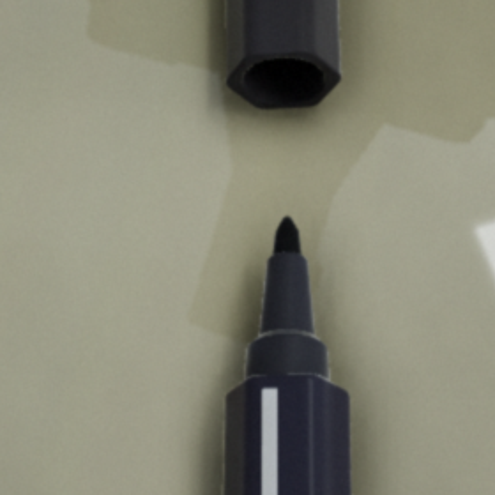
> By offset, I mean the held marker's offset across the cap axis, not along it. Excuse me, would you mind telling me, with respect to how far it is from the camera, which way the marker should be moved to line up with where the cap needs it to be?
Farther from the camera

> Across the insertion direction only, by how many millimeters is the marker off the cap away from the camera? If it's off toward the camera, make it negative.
-2 mm

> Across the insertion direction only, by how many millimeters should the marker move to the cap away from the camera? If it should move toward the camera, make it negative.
+2 mm
